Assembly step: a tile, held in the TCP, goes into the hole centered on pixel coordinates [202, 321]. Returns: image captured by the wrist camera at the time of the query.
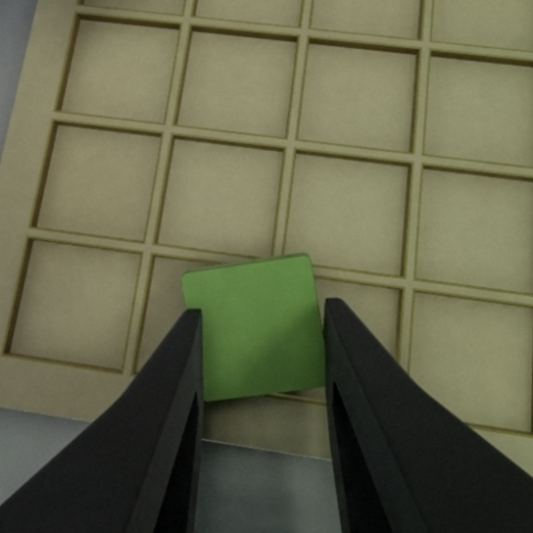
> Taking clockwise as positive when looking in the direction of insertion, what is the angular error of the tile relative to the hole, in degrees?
-16°

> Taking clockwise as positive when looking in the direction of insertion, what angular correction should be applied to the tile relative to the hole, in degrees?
16°

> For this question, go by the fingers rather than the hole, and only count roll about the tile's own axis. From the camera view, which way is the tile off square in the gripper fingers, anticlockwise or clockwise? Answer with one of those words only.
anticlockwise

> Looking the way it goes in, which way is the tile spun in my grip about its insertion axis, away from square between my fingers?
Counterclockwise

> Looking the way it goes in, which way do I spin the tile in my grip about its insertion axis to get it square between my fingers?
Clockwise

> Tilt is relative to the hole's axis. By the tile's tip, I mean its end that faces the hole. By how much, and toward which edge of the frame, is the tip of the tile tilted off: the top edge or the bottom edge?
15° toward the top edge

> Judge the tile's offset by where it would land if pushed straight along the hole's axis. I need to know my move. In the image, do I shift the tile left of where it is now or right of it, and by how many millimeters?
Left of it, 12.0 mm
